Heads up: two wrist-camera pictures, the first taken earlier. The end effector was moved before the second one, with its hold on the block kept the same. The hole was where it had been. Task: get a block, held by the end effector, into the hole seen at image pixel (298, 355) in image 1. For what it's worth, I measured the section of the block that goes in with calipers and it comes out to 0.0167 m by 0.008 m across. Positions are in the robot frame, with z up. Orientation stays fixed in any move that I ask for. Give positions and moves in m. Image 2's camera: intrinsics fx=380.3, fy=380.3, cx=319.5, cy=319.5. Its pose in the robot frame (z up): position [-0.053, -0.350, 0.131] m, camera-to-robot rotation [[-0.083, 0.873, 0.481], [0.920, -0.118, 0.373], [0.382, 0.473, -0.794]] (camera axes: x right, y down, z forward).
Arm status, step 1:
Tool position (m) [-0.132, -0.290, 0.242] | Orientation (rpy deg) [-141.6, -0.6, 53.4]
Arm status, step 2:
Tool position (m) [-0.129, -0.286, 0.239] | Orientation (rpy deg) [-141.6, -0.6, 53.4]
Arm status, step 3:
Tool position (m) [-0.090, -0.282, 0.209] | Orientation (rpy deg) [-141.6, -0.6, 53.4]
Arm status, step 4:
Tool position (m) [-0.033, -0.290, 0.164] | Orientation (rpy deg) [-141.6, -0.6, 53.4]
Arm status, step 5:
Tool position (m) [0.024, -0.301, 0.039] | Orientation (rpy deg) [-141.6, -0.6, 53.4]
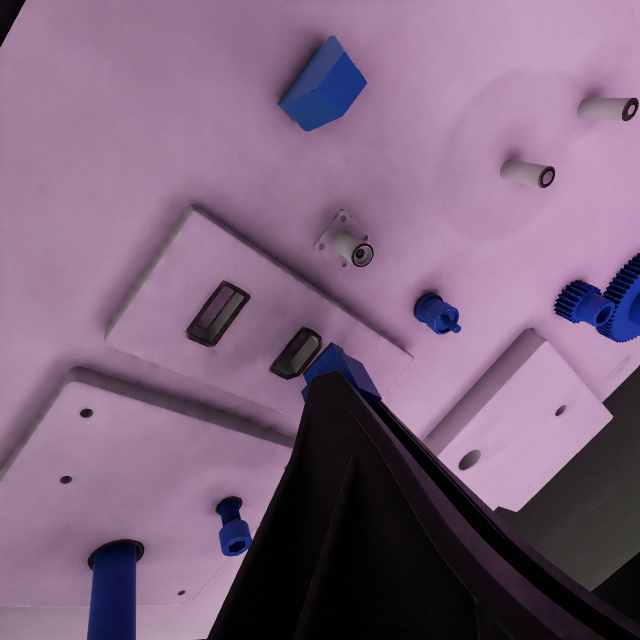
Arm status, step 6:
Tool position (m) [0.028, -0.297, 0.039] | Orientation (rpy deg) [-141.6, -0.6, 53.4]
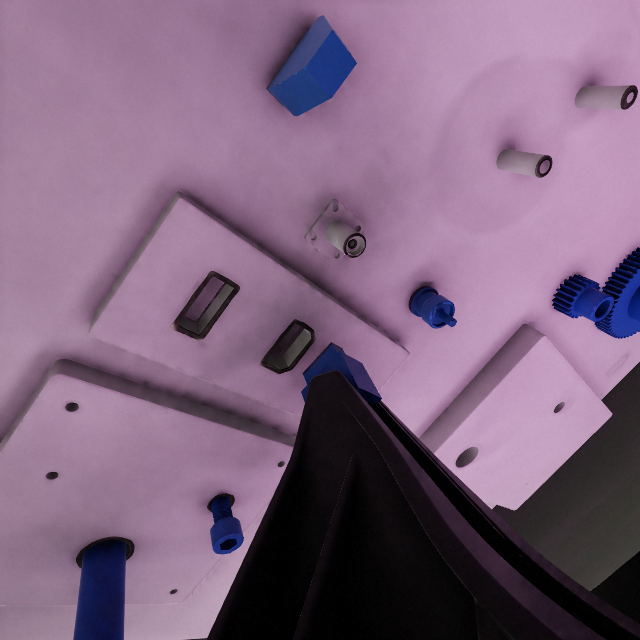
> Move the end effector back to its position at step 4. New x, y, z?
[-0.033, -0.290, 0.164]
